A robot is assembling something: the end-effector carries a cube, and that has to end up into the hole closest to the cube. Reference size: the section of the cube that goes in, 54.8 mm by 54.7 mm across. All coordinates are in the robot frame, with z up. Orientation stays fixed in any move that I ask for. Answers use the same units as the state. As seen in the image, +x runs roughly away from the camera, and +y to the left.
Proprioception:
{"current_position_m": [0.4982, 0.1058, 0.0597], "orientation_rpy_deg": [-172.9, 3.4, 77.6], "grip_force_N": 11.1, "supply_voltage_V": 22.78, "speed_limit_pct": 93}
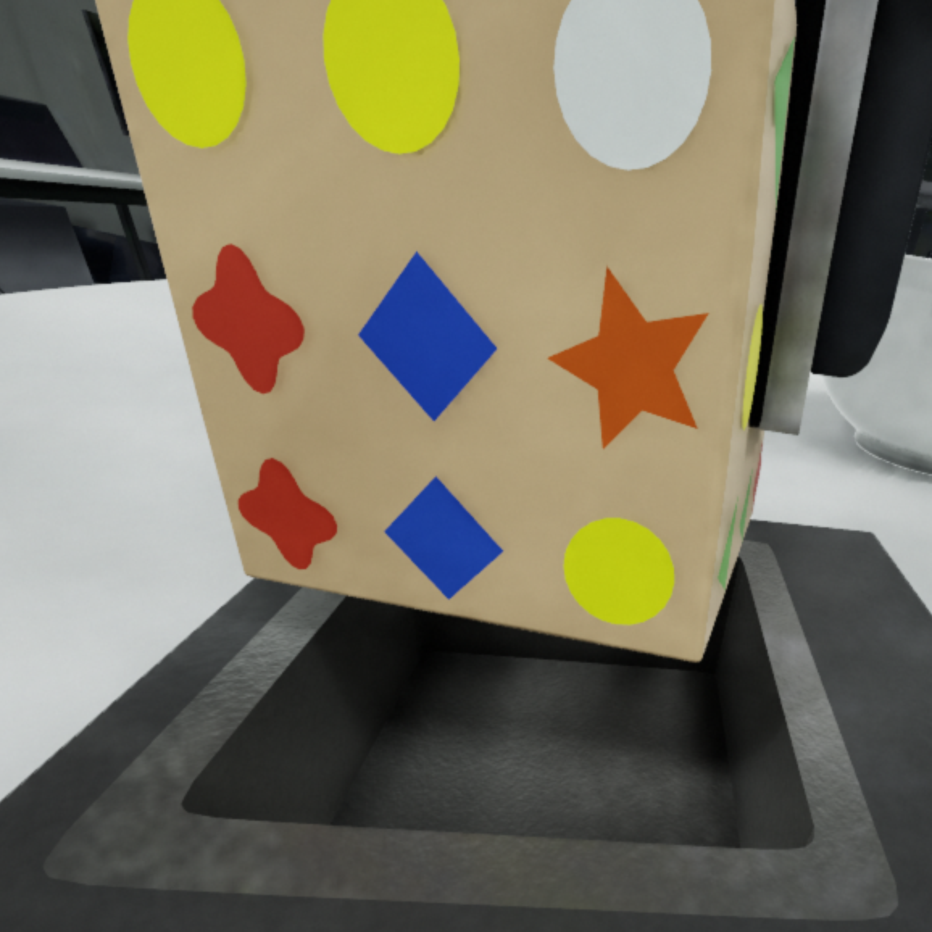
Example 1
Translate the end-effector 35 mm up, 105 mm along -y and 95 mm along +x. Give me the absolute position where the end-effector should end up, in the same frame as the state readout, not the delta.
[0.5932, 0.0008, 0.0947]
